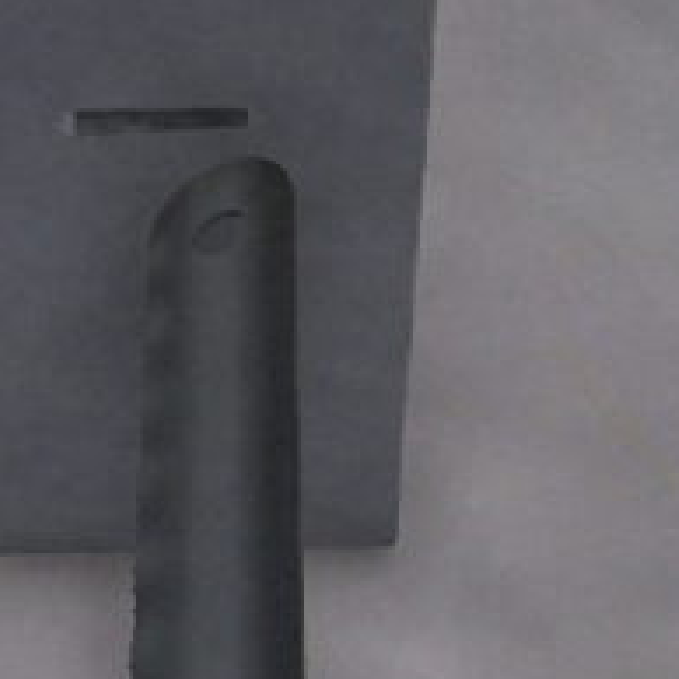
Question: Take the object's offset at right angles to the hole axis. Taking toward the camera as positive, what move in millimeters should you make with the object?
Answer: 1.8 mm
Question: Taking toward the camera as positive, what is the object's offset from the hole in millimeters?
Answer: -1.8 mm
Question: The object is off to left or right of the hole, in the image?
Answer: Right
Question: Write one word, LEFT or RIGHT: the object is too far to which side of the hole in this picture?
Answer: RIGHT
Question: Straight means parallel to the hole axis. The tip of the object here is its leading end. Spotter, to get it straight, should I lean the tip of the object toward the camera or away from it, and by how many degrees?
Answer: Toward the camera, 6.0°
